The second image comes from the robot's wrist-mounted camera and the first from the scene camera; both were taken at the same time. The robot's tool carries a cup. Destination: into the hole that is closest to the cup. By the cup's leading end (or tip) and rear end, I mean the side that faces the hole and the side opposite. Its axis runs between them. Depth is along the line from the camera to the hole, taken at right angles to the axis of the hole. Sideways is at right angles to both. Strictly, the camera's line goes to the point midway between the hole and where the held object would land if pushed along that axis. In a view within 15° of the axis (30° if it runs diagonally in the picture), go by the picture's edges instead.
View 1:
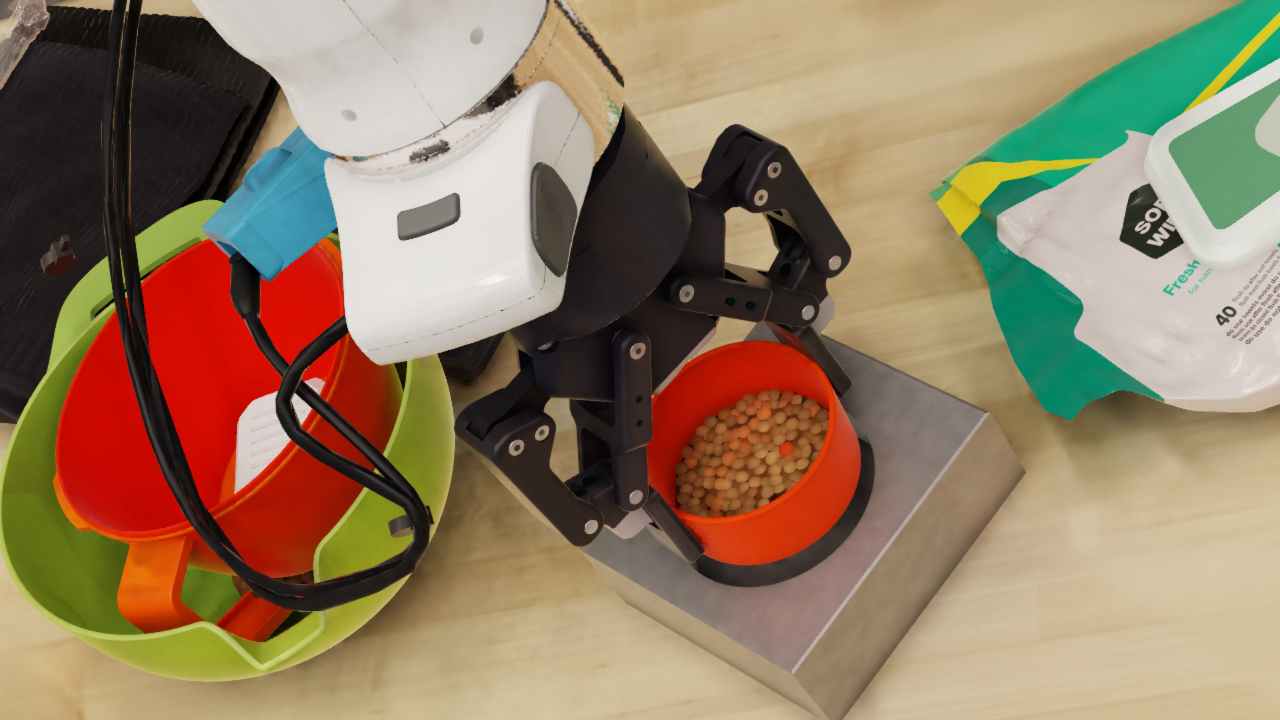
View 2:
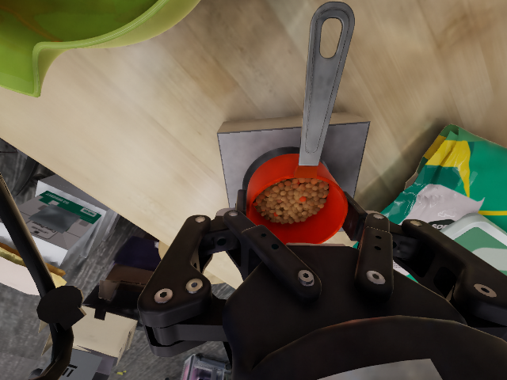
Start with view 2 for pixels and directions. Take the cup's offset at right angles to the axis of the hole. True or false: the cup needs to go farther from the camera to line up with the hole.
True

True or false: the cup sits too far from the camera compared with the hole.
False

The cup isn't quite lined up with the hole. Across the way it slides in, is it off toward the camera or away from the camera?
toward

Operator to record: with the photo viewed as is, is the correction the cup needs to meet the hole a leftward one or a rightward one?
Leftward

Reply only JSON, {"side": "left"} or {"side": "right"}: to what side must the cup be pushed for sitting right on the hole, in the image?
{"side": "left"}

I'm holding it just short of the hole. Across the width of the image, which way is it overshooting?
To the right.

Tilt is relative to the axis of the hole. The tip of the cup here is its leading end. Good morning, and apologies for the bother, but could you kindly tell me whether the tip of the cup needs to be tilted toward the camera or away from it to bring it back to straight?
Away

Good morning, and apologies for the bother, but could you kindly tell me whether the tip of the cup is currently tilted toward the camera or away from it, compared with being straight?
Toward
